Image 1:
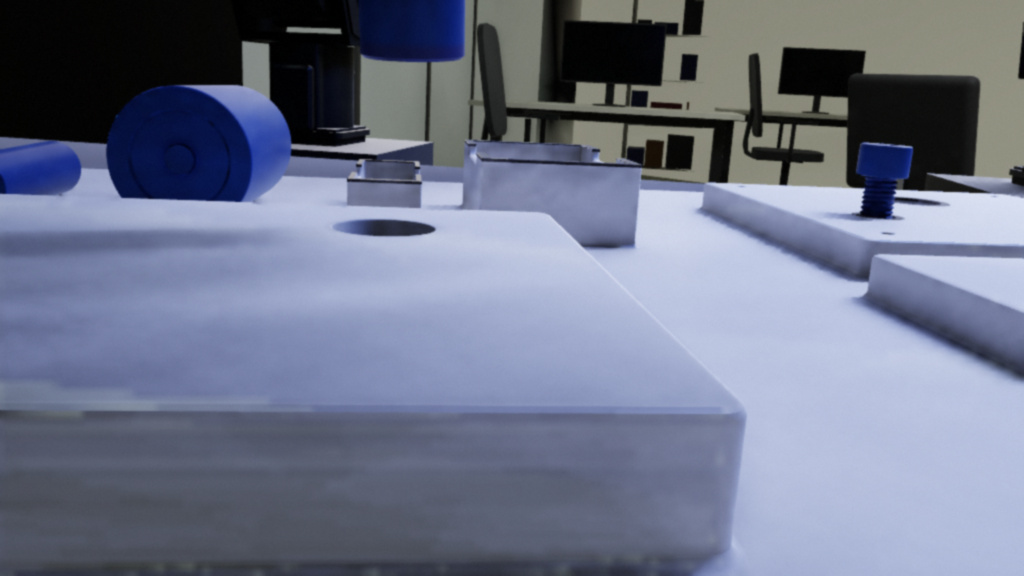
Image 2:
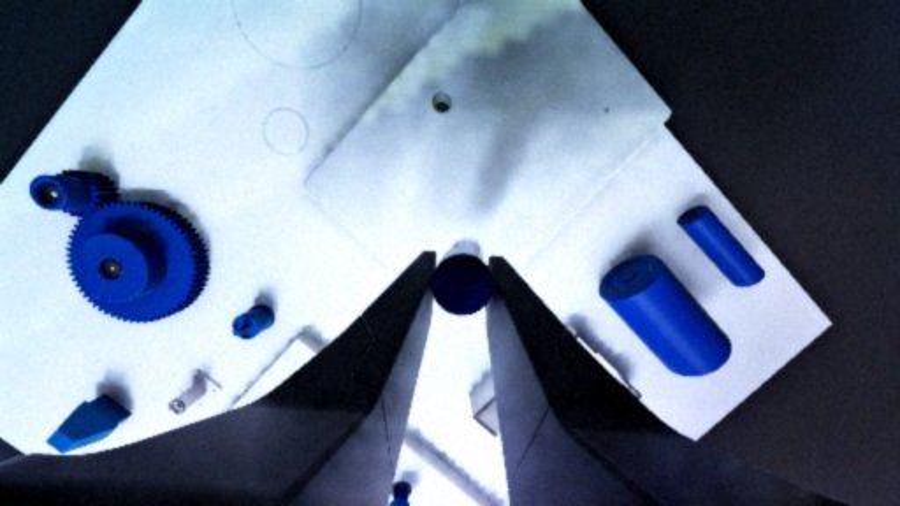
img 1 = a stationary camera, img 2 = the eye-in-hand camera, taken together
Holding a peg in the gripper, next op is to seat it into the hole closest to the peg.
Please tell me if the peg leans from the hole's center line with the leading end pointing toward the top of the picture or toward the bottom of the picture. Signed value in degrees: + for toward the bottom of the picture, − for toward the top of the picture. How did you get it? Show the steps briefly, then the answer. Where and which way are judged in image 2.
Leading end at (459, 265)
30 mm back along its center line: (460, 274)
If it were straight, that would be at (465, 284)
The difference has a component of 9.4 px toward the top of the picture
At about 3.07 px/mm, that's 9.4 / 3.07 = 3.1 mm
Its back end leans asin(3.1 / 30) = 6° that way, so its leading end points toward the bottom of the picture
Answer: 6
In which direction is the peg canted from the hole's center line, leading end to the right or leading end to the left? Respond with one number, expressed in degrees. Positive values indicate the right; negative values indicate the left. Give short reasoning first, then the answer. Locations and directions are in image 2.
Leading end at (459, 265)
30 mm back along its center line: (460, 274)
If it were straight, that would be at (465, 284)
The difference has a component of 5.3 px to the left
At about 3.14 px/mm, that's 5.3 / 3.14 = 1.7 mm
Its back end leans asin(1.7 / 30) = 3° that way, so its leading end points to the right
Answer: 3
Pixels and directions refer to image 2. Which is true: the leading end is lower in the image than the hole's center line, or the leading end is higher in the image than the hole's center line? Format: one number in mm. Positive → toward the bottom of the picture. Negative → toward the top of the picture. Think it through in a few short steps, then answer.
Leading end at (459, 265), hole at (466, 254)
Gap along the axis ≈ 27.2 mm
Pushed straight in, it lands at (455, 255)
Its miss has a component of 0.6 px toward the bottom of the picture
Scale that way ≈ 1.95 px/mm
Offset = 0.6 / 1.95 = 0.3 mm
Answer: 0.3
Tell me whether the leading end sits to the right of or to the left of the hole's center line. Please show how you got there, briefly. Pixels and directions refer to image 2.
Leading end at (459, 265), hole at (466, 254)
Gap along the axis ≈ 27.2 mm
Pushed straight in, it lands at (455, 255)
Its miss has a component of 10.9 px to the left
Scale that way ≈ 1.98 px/mm
Offset = 10.9 / 1.98 = 5.5 mm
Answer: Left
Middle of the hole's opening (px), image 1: (383, 227)
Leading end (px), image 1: (412, 57)
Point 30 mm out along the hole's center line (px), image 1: (387, 38)
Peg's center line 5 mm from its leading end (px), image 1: (412, 23)
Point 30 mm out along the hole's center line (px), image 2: (473, 266)
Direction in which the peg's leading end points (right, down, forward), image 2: [0.02, -0.05, 1.00]
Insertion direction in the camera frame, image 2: [-0.03, -0.15, 0.99]
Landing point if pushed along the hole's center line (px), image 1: (408, 231)
